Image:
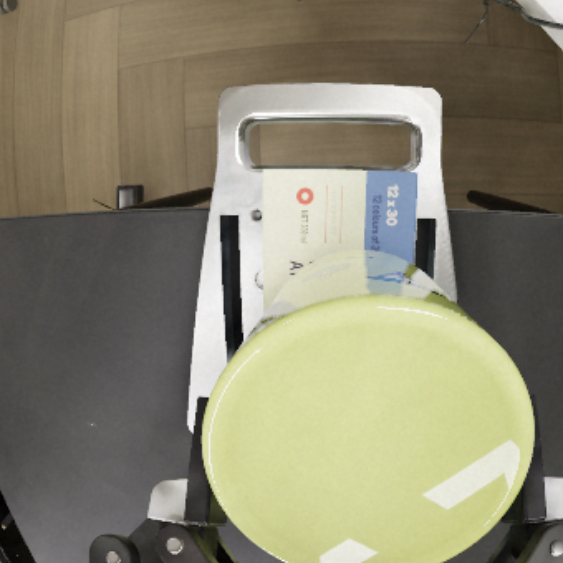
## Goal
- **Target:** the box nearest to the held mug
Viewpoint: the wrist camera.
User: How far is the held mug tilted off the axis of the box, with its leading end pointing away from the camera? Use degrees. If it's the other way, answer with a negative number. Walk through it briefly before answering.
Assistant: Leading end at [360, 347]
50 mm back along its center line: [364, 393]
If it were straight, that would be at [364, 402]
The difference has a component of 9.1 px toward the camera
At about 2.59 px/mm, that's 9.1 / 2.59 = 3.5 mm
Its rear end leans asin(3.5 / 50) = 4° that way, so its leading end points away from the camera
Answer: +4

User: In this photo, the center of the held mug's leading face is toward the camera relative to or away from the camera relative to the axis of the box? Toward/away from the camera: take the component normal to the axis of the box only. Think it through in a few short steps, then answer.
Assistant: Leading end at [360, 347], box at [335, 377]
Gap along the axis ≈ 21.9 mm
Pushed straight on, it lands at [358, 330]
Its miss has a component of 46.8 px toward the camera
Scale that way ≈ 1.84 px/mm
Offset = 46.8 / 1.84 = 25.4 mm
Answer: Toward

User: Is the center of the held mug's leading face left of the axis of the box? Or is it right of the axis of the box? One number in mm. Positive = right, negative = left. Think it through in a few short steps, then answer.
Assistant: Leading end at [360, 347], box at [335, 377]
Gap along the axis ≈ 21.9 mm
Pushed straight on, it lands at [358, 330]
Its miss has a component of 23.6 px right
Scale that way ≈ 2.01 px/mm
Offset = 23.6 / 2.01 = 11.7 mm
Answer: +11.7
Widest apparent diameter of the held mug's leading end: 191 px
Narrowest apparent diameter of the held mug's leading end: 181 px
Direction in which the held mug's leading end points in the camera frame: [0.01, -0.17, 0.99]
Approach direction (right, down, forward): [0.01, -0.23, 0.97]
